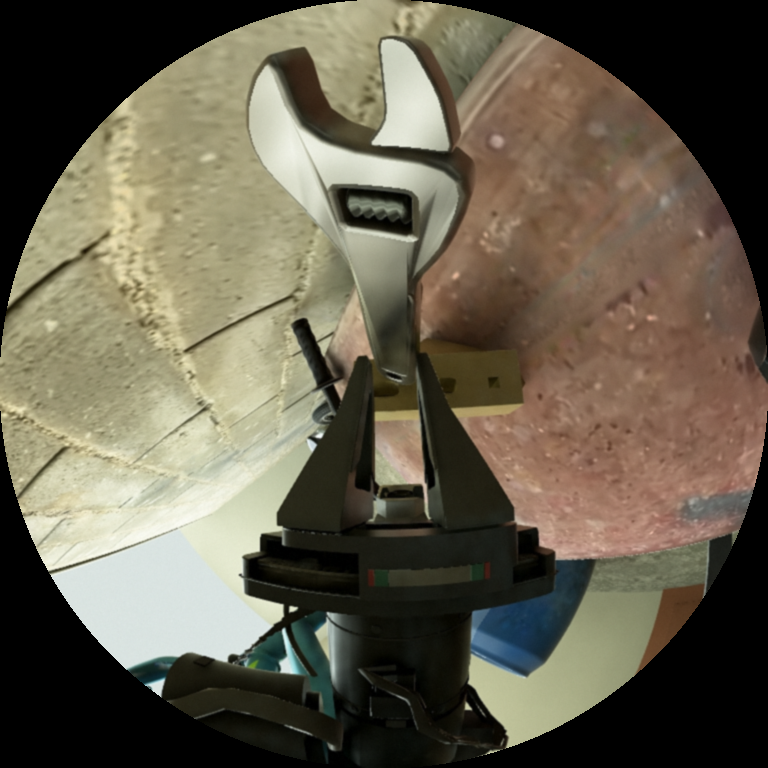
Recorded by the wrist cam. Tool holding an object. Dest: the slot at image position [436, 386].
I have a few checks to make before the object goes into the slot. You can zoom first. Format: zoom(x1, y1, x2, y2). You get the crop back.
zoom(300, 270, 510, 480)
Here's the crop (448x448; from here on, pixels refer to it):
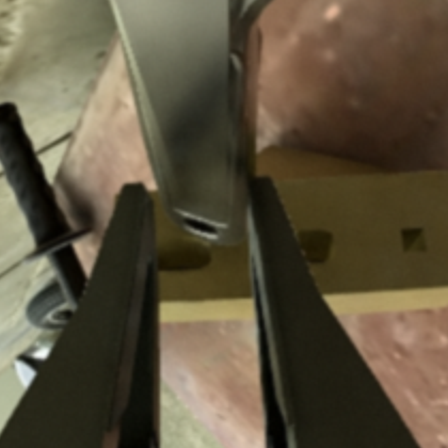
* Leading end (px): (209, 232)
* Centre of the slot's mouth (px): (291, 247)
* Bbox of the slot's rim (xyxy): [249, 229, 334, 265]
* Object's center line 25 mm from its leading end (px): (206, 201)
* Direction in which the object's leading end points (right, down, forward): [0.08, 0.28, 0.96]
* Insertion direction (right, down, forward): [0.22, 0.26, 0.94]
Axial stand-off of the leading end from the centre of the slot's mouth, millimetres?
Hard to tell when looking along the axis: probably 6 to 24 mm. A look from the side would help.
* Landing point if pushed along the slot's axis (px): (215, 243)
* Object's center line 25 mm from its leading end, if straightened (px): (192, 204)
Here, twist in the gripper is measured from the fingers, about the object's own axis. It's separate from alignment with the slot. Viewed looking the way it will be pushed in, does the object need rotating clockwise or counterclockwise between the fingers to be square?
counterclockwise
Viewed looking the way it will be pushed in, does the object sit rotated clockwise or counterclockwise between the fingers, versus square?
clockwise
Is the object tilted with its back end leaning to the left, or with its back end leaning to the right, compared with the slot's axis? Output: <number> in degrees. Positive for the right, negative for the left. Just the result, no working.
8
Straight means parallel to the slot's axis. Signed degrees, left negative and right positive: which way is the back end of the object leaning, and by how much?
+8°
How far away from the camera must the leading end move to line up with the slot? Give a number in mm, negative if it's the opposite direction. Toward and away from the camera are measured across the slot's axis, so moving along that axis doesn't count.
-9.4
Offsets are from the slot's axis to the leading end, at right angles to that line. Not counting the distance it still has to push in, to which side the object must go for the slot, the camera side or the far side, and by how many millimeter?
To the camera side, 9.4 mm.
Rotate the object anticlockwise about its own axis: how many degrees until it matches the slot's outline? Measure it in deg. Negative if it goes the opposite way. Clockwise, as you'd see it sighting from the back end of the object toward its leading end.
21
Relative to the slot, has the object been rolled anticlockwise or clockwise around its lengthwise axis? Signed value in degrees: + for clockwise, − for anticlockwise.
21
